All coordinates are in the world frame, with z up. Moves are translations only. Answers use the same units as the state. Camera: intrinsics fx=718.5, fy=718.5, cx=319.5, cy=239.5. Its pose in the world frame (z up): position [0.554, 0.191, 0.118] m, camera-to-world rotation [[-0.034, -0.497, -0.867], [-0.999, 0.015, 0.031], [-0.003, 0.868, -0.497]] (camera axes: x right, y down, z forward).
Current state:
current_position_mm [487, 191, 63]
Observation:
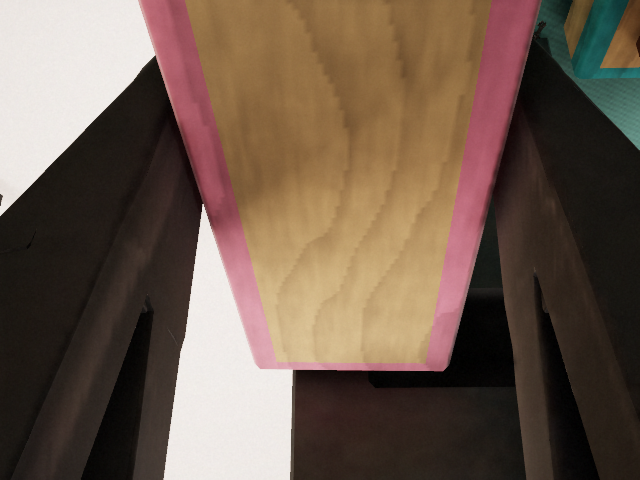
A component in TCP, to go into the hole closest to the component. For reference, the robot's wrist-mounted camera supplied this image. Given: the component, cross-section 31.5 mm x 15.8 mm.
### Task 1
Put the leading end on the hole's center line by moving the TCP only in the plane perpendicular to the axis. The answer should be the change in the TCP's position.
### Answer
[0, -20, 0]

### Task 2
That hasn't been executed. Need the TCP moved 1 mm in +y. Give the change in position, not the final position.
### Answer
[0, 1, 0]
